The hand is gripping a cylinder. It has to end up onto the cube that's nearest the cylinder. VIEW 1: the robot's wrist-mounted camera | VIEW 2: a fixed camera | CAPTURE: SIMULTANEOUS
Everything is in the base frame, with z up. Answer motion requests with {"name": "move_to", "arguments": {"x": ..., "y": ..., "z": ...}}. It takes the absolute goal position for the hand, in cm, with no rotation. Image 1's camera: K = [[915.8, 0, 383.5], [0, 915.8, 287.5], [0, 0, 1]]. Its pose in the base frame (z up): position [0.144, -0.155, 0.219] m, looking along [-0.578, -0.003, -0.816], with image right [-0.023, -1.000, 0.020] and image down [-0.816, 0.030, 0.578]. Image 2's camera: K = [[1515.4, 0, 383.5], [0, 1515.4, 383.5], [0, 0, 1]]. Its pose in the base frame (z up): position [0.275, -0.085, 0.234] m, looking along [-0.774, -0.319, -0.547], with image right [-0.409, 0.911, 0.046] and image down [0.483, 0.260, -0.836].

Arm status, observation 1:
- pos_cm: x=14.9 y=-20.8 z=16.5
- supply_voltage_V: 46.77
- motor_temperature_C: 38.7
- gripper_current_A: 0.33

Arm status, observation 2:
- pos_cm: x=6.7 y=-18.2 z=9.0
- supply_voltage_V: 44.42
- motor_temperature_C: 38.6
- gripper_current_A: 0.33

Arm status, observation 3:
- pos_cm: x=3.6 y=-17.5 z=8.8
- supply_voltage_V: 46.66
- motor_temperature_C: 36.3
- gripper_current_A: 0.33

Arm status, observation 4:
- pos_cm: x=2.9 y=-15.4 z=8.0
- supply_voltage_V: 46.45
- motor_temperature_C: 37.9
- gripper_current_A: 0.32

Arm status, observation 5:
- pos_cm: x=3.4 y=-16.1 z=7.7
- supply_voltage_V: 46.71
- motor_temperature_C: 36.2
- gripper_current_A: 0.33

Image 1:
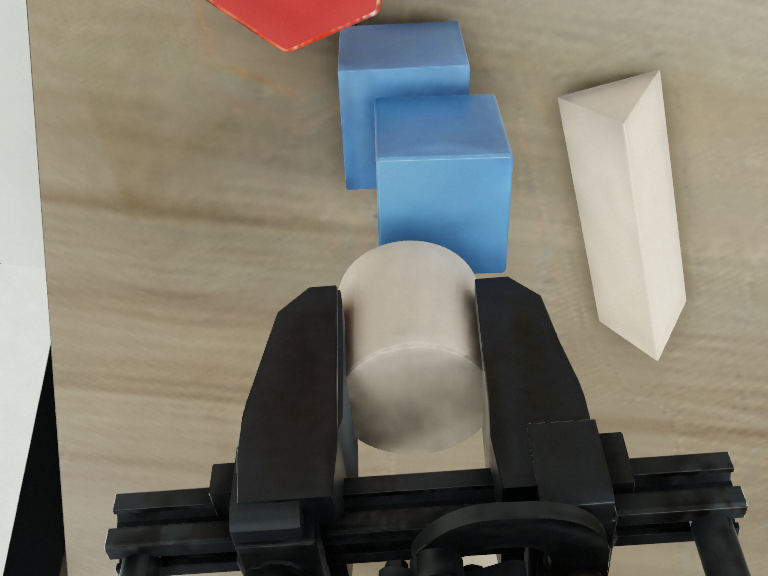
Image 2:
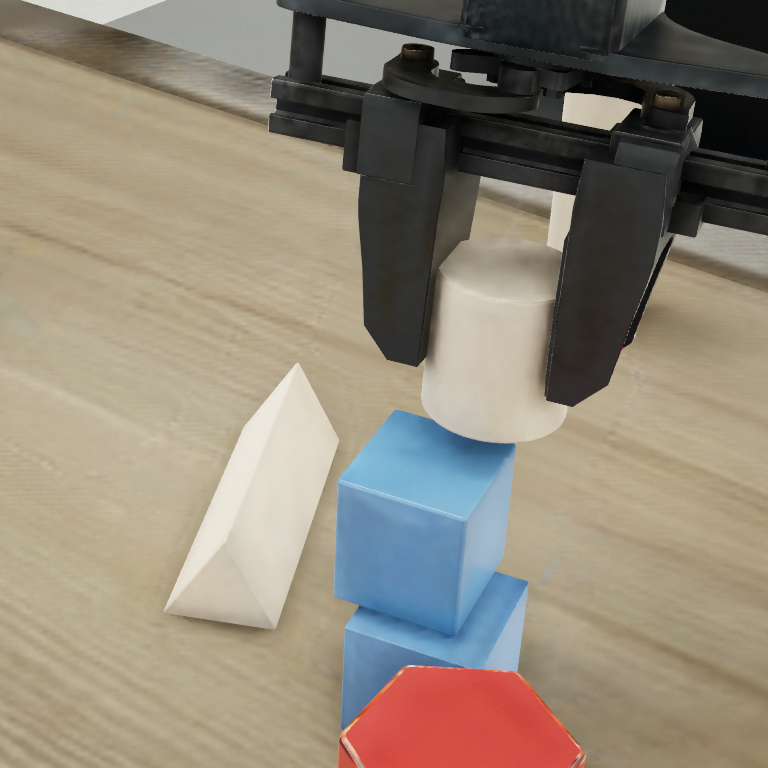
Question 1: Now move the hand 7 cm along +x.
{"name": "move_to", "arguments": {"x": 10.4, "y": -16.1, "z": 7.7}}
